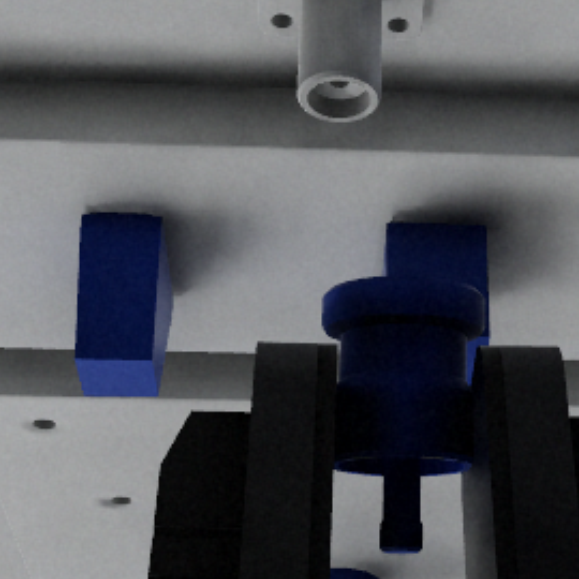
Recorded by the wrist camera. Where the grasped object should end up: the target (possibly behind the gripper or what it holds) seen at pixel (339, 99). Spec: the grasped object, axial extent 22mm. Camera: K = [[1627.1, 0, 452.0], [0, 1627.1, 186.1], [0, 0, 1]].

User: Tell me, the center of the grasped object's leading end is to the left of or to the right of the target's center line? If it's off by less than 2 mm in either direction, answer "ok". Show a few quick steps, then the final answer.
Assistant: Leading end at x=403, y=295, target at x=339, y=99
Gap along the axis ≈ 24.0 mm
Pushed straight on, it lands at x=403, y=80
Its miss has a component of 64.2 px right
Scale that way ≈ 10.21 px/mm
Offset = 64.2 / 10.21 = 6.3 mm
=> Right

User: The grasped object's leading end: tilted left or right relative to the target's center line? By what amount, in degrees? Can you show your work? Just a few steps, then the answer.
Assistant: Leading end at x=403, y=295
20 mm back along its center line: x=401, y=522
If it were straight, that would be at x=404, y=506
The difference has a component of 1.4 px left
At about 11.92 px/mm, that's 1.4 / 11.92 = 0.1 mm
Its tail end leans asin(0.1 / 20) = 0° that way
=> 0 degrees

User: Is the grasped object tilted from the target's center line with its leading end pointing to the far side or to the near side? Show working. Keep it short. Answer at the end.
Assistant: If it were straight, the grasped object would be seen about 61° from end-on
It's seen about 76° from end-on
Its tail end leans 76 - 61 = 15° to the far side, so its leading end points to the near side
=> Near side

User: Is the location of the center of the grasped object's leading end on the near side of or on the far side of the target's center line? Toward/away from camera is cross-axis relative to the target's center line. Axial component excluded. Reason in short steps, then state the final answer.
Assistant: Leading end at x=403, y=295, target at x=339, y=99
Gap along the axis ≈ 24.0 mm
Pushed straight on, it lands at x=403, y=80
Its miss has a component of 20.4 px to the near side
Scale that way ≈ 6.1 px/mm
Offset = 20.4 / 6.1 = 3.3 mm
=> Near side

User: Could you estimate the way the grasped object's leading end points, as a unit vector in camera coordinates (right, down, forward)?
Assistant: [0.00, -0.95, 0.31]
